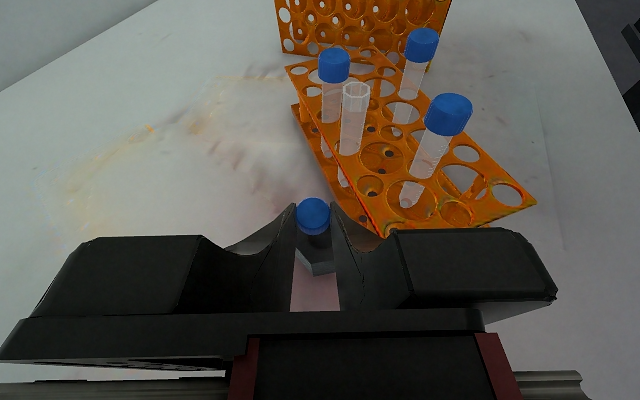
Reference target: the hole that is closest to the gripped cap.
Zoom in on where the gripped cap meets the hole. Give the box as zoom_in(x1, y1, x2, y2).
zoom_in(260, 170, 360, 270)
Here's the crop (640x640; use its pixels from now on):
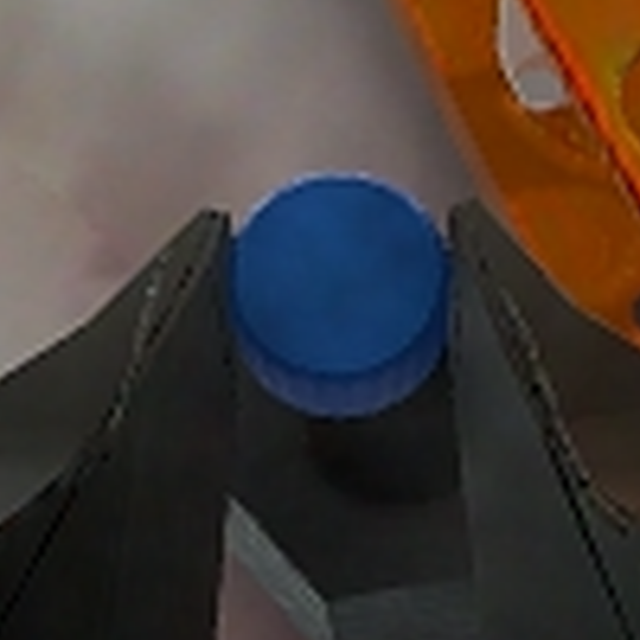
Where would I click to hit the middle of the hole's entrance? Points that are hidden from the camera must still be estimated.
(397,414)
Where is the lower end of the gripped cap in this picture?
(342,309)
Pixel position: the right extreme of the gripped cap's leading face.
(449,297)
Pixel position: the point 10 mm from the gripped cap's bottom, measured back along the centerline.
(338,280)
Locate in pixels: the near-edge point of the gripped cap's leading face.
(353,416)
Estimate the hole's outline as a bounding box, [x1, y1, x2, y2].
[298, 326, 497, 508]
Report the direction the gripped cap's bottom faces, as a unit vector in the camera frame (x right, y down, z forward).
[0.01, 0.34, 0.94]
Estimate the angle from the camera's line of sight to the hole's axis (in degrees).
25
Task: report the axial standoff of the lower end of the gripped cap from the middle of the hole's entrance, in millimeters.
25.2
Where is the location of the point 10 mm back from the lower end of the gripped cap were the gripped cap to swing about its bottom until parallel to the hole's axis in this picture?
(334,257)
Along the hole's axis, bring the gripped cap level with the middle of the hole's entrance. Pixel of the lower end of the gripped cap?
(357,418)
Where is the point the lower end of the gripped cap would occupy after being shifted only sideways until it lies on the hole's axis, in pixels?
(388,304)
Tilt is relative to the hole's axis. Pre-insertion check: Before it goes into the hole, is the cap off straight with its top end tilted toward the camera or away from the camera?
Its top end is tilted 13° toward the camera.
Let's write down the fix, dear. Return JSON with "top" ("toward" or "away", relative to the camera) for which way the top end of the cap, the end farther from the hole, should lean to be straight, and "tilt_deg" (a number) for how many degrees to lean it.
{"top": "away", "tilt_deg": 13}
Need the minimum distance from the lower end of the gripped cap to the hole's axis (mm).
4.6
